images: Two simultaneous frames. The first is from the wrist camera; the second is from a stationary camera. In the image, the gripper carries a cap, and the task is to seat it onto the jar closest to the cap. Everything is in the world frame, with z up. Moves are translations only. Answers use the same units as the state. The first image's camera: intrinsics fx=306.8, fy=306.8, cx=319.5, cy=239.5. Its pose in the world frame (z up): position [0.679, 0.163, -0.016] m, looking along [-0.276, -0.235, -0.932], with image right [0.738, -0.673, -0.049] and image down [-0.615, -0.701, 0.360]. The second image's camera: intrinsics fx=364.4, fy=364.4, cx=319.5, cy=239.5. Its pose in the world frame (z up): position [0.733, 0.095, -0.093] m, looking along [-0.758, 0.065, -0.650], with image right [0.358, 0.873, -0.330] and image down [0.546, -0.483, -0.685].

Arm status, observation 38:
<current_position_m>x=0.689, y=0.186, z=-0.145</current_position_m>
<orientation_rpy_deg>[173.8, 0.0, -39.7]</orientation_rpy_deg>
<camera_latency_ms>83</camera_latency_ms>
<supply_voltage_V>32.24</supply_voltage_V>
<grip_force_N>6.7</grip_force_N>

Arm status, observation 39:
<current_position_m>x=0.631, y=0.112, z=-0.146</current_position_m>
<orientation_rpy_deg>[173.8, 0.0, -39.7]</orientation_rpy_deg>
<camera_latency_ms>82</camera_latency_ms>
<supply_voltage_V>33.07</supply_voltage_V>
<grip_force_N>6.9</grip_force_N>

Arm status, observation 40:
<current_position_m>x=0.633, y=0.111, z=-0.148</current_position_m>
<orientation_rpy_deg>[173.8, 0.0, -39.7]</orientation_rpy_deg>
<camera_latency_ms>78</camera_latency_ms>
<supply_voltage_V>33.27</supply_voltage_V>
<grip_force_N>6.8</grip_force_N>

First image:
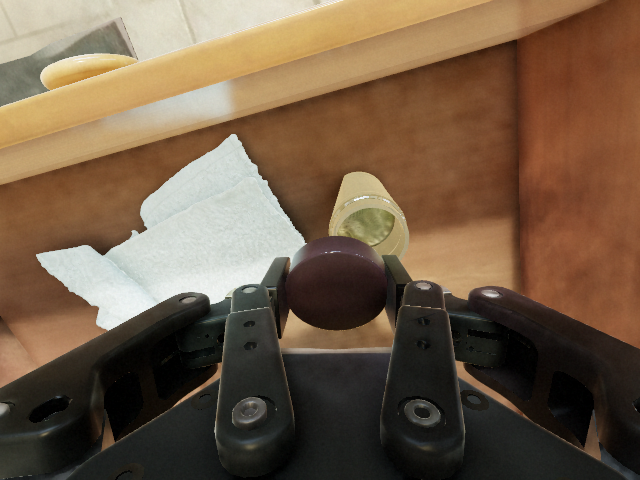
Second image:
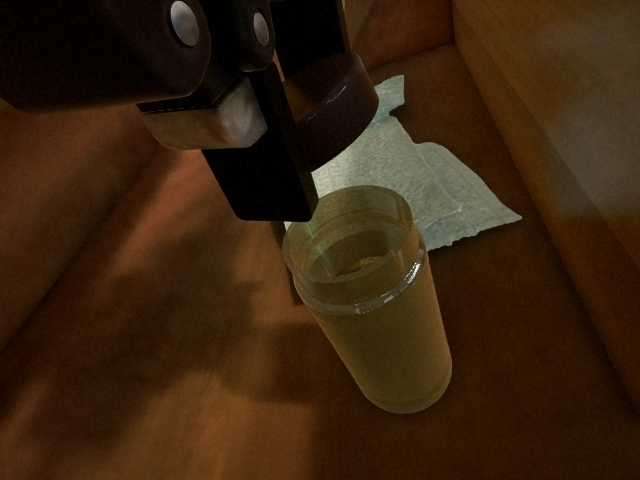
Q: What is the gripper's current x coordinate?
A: 0.633 m
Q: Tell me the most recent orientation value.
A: [173.8, 0.0, -39.7]
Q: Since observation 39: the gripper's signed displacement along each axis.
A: x=0.002, y=-0.001, z=-0.002
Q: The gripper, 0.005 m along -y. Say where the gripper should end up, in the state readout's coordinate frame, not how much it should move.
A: x=0.633, y=0.106, z=-0.148
